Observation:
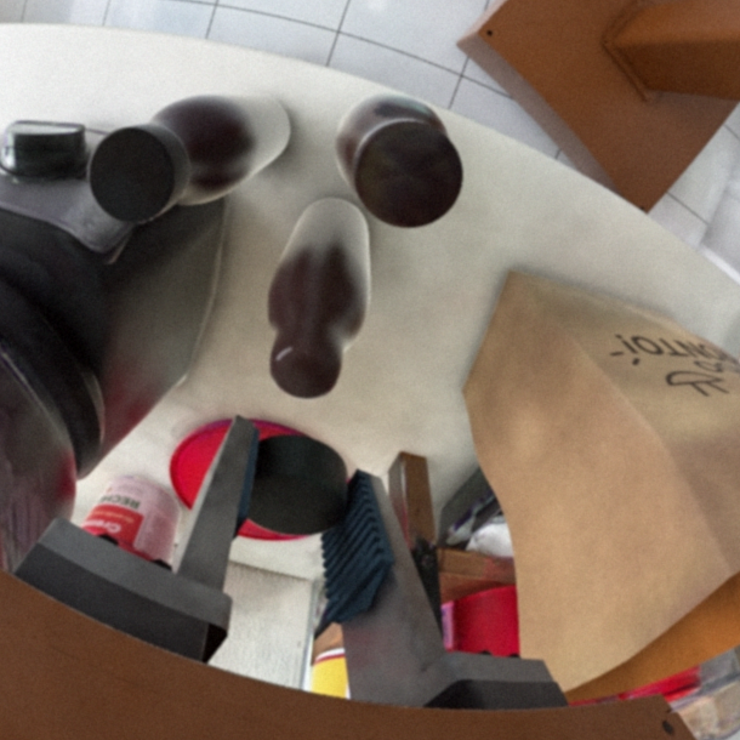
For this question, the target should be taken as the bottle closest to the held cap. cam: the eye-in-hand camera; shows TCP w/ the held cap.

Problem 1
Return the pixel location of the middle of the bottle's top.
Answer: (303, 377)

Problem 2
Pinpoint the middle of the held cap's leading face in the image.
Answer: (295, 469)

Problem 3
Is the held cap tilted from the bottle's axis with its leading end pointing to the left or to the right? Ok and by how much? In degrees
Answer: 0°

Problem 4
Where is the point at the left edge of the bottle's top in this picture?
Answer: (273, 371)

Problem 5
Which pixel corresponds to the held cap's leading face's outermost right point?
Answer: (347, 477)

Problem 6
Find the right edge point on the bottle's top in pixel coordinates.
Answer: (332, 382)

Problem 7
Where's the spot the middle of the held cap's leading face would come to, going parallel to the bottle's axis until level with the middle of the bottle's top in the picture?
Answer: (308, 394)

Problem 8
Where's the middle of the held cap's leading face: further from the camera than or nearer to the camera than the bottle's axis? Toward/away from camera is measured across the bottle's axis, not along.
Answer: Further

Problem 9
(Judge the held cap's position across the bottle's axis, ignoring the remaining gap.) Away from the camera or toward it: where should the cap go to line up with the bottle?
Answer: Toward it

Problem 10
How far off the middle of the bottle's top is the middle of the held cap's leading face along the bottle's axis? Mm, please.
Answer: 36.8 mm

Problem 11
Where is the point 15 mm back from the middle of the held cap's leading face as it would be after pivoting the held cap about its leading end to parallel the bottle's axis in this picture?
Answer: (288, 508)

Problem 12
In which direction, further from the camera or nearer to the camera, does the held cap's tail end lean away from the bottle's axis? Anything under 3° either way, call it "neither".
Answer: neither

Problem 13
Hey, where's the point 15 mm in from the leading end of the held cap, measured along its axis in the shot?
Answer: (288, 509)

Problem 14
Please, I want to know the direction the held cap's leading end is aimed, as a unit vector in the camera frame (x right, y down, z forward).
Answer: [0.10, -0.54, 0.84]

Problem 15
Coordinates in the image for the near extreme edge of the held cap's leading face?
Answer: (302, 434)

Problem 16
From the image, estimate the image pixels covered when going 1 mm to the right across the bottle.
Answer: 2.8

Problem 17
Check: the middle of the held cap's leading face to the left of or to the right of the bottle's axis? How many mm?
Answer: Right, 3.2 mm

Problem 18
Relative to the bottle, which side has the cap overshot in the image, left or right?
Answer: Right
